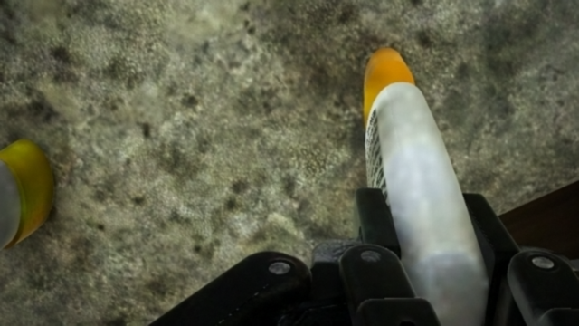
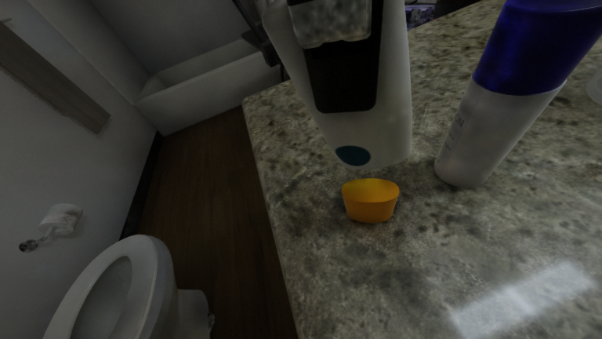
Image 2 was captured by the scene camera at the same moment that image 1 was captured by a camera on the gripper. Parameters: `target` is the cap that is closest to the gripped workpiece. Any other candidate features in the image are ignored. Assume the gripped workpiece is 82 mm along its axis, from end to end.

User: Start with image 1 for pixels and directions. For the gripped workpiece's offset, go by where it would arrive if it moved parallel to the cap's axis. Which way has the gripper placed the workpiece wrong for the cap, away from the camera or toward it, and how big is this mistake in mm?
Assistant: Toward the camera, 1.6 mm.
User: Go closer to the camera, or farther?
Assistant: Farther.
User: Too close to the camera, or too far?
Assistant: Too close.
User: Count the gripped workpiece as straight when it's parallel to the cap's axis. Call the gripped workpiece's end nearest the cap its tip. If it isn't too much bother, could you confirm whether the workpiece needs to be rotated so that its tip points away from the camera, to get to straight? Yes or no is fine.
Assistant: Yes
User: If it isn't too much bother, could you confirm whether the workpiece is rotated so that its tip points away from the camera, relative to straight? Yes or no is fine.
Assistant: No
